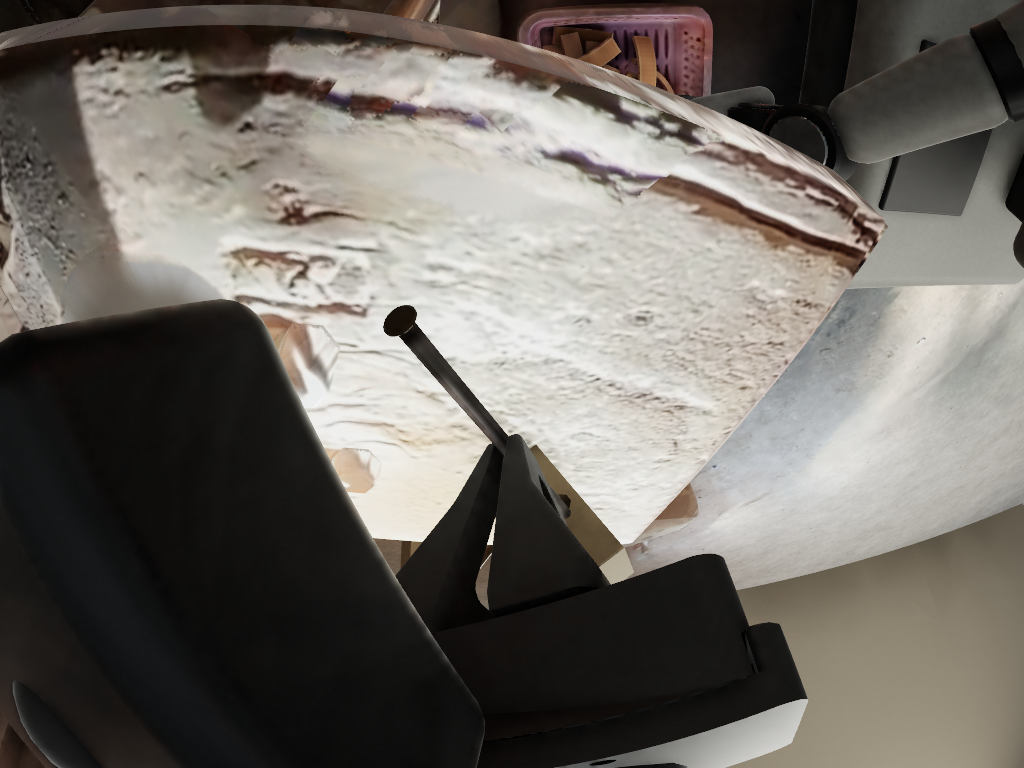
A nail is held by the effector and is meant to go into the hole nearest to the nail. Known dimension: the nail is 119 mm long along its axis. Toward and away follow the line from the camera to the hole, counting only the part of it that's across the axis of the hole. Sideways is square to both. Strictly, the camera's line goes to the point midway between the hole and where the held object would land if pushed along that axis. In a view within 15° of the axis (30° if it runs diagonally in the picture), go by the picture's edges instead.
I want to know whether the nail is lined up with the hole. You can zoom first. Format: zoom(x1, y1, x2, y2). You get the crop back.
zoom(520, 470, 620, 570)
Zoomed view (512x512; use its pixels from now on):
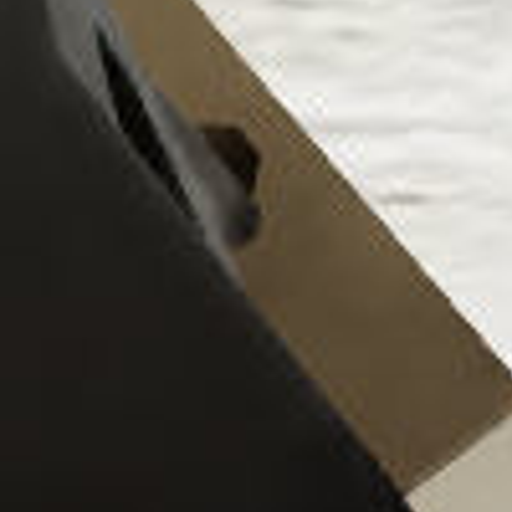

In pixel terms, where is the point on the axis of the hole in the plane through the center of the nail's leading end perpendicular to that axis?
[195, 148]

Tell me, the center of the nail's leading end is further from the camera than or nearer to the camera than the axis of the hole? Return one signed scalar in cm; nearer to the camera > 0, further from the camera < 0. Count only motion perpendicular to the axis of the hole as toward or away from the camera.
0.76

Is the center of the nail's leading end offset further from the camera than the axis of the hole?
No

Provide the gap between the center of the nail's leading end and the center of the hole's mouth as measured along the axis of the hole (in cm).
0.42 cm

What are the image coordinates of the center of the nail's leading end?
[232, 224]

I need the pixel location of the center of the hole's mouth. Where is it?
[208, 170]

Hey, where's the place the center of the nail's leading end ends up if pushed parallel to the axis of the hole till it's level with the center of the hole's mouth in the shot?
[244, 245]

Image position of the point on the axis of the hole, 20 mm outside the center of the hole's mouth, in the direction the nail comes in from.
[142, 58]

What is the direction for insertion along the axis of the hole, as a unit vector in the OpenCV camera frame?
[0.32, 0.61, 0.72]

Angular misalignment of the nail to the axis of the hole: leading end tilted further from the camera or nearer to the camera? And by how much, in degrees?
Further, 0.1°

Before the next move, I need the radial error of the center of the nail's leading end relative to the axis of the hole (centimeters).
0.76 cm
